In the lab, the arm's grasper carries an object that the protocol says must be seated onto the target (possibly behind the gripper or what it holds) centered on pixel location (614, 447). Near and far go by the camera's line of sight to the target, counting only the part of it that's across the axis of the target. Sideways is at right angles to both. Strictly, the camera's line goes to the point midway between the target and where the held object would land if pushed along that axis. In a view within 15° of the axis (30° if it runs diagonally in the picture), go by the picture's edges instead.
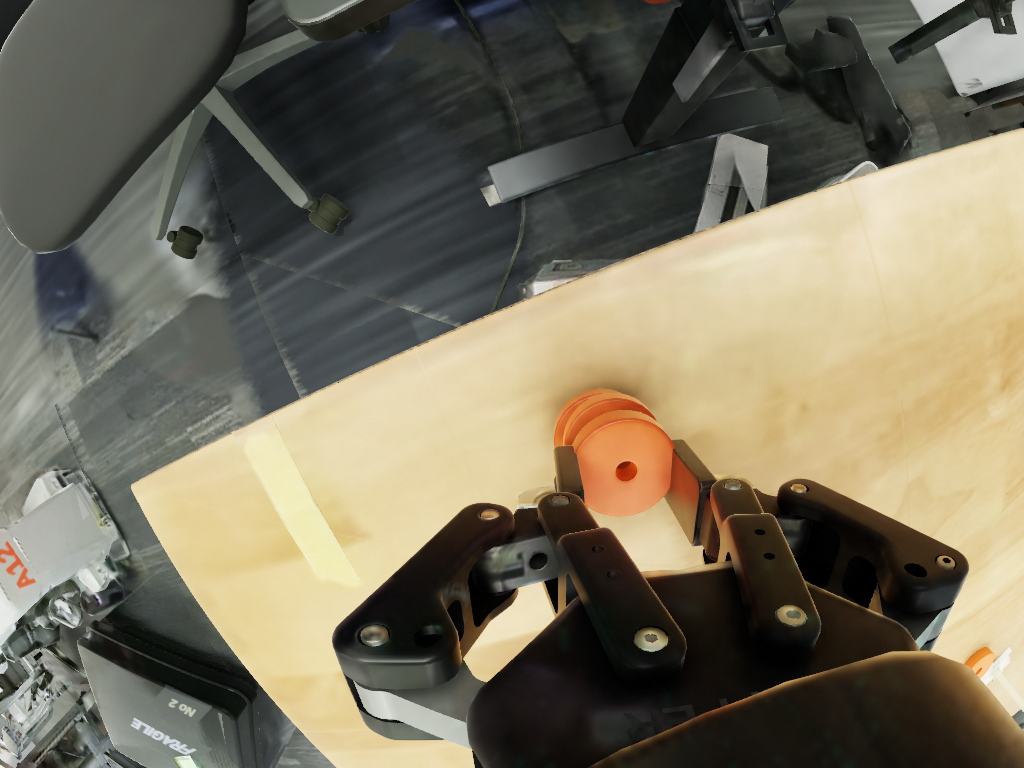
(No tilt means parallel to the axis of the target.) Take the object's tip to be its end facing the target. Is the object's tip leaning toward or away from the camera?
It's leaning toward the camera.
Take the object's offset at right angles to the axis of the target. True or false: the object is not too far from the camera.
False
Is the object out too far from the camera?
Yes
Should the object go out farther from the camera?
No
